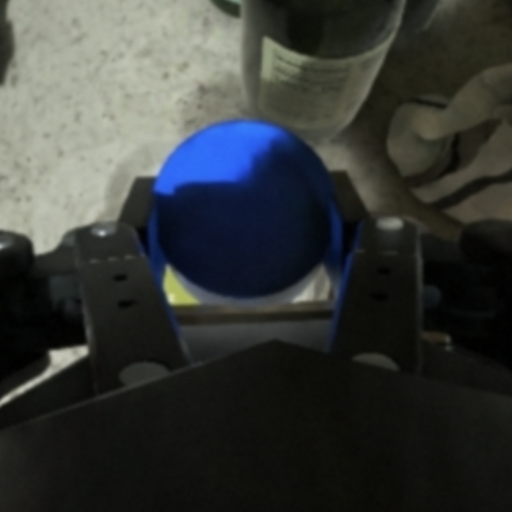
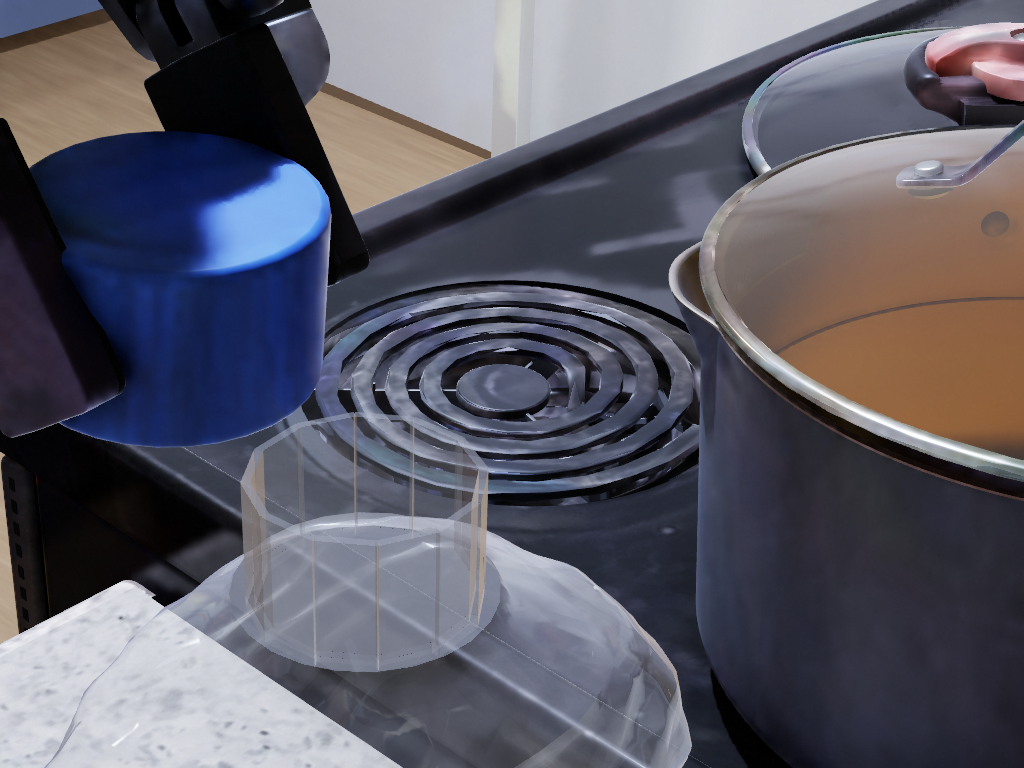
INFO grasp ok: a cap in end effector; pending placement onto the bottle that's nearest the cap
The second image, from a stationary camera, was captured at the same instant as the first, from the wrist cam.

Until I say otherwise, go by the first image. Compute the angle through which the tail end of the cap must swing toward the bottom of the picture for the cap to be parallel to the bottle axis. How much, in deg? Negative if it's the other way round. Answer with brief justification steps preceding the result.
Lower end at (244, 235)
20 mm back along its center line: (245, 212)
If it were straight, that would be at (246, 218)
The difference has a component of 6.0 px toward the top of the picture
At about 4.26 px/mm, that's 6.0 / 4.26 = 1.4 mm
Its tail end leans asin(1.4 / 20) = 4° that way, so its lower end points toward the bottom of the picture
=> 4
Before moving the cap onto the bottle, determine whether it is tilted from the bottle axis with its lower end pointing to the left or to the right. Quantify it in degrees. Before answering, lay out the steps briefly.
Lower end at (244, 235)
20 mm back along its center line: (245, 212)
If it were straight, that would be at (246, 218)
The difference has a component of 1.0 px to the left
At about 4.36 px/mm, that's 1.0 / 4.36 = 0.2 mm
Its tail end leans asin(0.2 / 20) = 1° that way, so its lower end points to the right
=> Right, 1°
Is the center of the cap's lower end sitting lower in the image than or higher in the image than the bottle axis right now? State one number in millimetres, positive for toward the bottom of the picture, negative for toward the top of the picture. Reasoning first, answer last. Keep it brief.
Lower end at (244, 235), bottle at (164, 199)
Gap along the axis ≈ 22.2 mm
Pushed straight on, it lands at (243, 250)
Its miss has a component of 49.7 px toward the bottom of the picture
Scale that way ≈ 3.38 px/mm
Offset = 49.7 / 3.38 = 14.7 mm
=> 14.7
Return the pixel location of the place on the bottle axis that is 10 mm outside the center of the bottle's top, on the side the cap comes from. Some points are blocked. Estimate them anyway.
(160, 190)
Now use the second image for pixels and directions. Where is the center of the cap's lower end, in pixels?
(169, 366)
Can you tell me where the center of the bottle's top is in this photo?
(365, 475)
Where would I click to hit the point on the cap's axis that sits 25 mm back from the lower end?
(169, 205)
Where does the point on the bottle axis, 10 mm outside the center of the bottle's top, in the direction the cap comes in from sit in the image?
(365, 417)
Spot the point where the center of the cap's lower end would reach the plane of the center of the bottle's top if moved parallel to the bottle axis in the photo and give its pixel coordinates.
(177, 500)
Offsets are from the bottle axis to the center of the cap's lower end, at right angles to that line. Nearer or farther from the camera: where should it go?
farther
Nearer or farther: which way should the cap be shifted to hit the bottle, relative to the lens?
Farther
